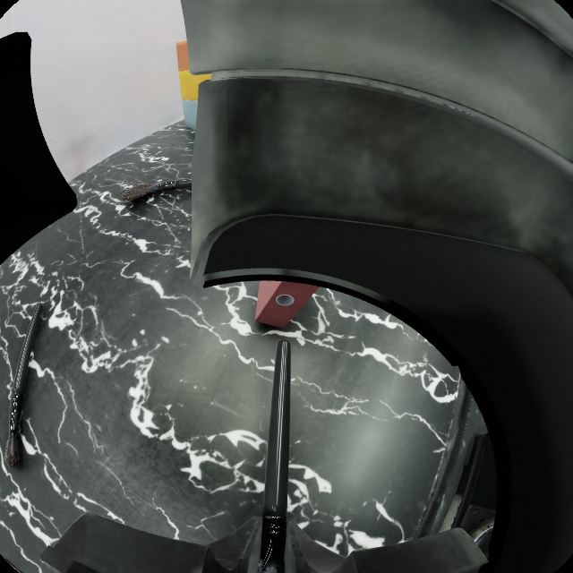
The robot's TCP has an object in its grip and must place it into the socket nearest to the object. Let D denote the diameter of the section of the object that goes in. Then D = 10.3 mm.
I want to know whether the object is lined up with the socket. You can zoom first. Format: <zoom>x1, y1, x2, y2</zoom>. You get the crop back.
<zoom>230, 260, 380, 410</zoom>
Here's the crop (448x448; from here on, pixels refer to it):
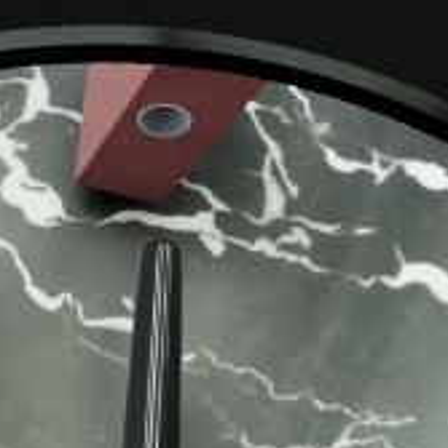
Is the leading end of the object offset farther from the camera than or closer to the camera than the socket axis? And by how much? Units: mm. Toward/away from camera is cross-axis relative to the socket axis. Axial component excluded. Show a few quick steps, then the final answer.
Leading end at (161, 239), socket at (164, 120)
Gap along the axis ≈ 28.0 mm
Pushed straight in, it lands at (166, 133)
Its miss has a component of 12.8 px farther from the camera
Scale that way ≈ 2.55 px/mm
Offset = 12.8 / 2.55 = 5.0 mm
Final answer: farther, 5.0 mm
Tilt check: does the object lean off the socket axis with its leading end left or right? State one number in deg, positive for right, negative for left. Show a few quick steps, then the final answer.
Leading end at (161, 239)
30 mm back along its center line: (155, 371)
If it were straight, that would be at (156, 371)
The difference has a component of 0.8 px left
At about 5.12 px/mm, that's 0.8 / 5.12 = 0.2 mm
Its tail end leans asin(0.2 / 30) = 0° that way
Final answer: 0
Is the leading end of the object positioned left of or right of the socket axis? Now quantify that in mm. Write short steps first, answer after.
Leading end at (161, 239), socket at (164, 120)
Gap along the axis ≈ 28.0 mm
Pushed straight in, it lands at (166, 133)
Its miss has a component of 2.5 px right
Scale that way ≈ 4.34 px/mm
Offset = 2.5 / 4.34 = 0.6 mm
Final answer: right, 0.6 mm
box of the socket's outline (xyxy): [140, 106, 188, 134]
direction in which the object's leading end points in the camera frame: [0.04, -0.77, 0.63]
